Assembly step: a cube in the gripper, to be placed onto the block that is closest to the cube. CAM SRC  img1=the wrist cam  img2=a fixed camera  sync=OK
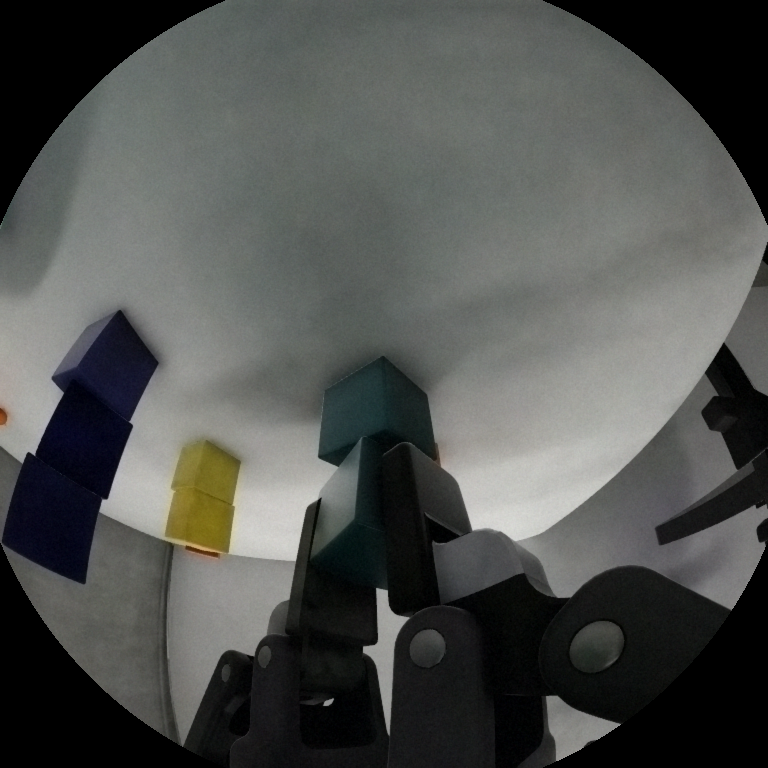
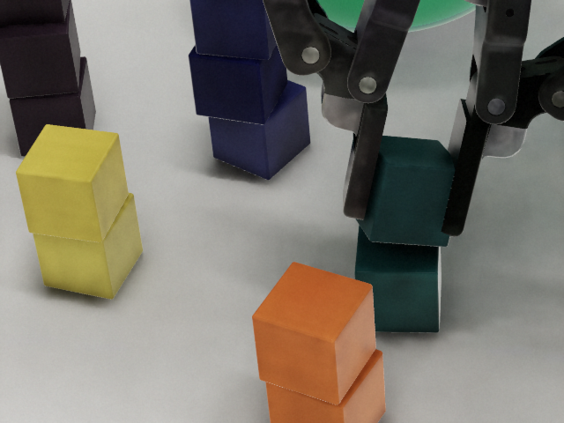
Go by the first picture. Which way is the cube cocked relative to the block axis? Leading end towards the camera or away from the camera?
Away

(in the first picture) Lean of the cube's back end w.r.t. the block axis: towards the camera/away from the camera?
Towards

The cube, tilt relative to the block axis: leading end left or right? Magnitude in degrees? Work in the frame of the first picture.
Right, 1.8 deg

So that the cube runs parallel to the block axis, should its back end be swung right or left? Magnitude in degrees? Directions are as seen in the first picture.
Right, 1.8 deg

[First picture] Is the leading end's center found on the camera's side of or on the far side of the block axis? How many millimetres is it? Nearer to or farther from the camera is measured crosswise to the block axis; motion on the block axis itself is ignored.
0.0 mm

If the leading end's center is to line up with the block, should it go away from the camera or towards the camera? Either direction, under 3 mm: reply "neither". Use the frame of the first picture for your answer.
neither

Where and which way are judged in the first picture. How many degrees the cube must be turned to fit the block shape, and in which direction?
18.3° clockwise

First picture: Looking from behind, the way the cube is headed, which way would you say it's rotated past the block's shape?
Counterclockwise.

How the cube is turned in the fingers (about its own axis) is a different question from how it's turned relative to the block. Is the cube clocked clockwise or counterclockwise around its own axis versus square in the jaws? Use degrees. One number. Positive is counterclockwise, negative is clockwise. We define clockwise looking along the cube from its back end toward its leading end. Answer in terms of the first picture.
14.8
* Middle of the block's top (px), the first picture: (378, 460)
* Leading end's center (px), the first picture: (379, 483)
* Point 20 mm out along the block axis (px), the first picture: (381, 528)
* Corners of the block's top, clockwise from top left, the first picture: (315, 458), (387, 428), (439, 460), (373, 482)
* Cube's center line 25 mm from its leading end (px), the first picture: (379, 563)
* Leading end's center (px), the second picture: (396, 228)
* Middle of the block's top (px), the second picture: (397, 245)
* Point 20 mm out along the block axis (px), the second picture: (395, 196)
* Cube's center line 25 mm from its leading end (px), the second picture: (413, 153)
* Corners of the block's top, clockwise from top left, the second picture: (358, 218), (440, 219), (438, 273), (353, 273)
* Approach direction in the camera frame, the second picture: [0.07, 0.77, 0.64]
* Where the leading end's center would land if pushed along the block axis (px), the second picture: (397, 245)
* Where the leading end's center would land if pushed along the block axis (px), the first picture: (378, 460)

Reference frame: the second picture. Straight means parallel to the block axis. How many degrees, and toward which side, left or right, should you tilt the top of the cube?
13.7 degrees, left

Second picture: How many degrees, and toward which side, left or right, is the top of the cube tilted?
13.7 degrees, right
